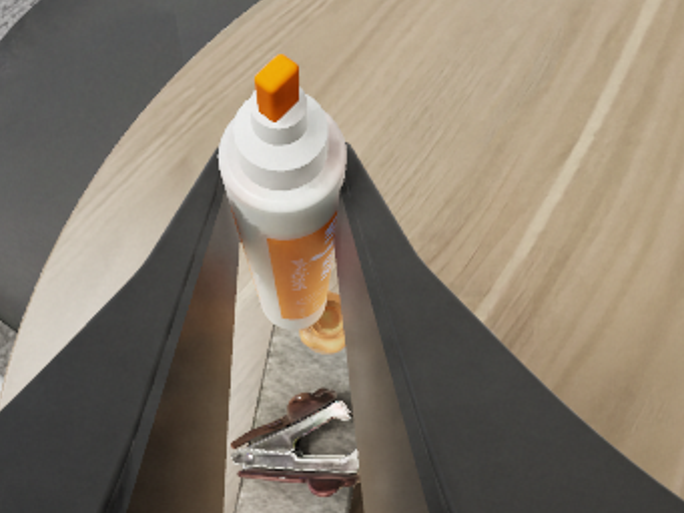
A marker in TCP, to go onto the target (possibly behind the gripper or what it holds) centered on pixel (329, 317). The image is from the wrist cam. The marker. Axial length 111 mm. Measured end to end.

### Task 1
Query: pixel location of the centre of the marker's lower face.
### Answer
(293, 299)
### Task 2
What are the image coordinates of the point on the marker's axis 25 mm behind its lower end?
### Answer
(291, 276)
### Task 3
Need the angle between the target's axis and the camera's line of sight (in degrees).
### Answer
9
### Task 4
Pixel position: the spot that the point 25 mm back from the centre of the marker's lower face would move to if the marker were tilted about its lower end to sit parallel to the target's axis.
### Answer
(291, 279)
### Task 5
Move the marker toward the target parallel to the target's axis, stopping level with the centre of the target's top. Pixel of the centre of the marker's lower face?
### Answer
(294, 305)
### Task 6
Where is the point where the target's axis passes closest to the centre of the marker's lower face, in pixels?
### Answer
(330, 312)
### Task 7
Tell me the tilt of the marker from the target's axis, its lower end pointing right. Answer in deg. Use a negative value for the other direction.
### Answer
0
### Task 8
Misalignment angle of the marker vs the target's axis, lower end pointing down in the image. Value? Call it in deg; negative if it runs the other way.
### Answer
2
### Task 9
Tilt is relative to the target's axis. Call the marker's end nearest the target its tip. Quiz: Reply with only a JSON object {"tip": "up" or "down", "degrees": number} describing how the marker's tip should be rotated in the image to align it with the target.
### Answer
{"tip": "up", "degrees": 2}
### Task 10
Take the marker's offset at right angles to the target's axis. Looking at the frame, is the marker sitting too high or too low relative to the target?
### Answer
Too high
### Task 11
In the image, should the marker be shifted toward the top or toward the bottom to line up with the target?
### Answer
Toward the bottom
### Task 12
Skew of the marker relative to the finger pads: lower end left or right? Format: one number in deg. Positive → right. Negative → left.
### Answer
0
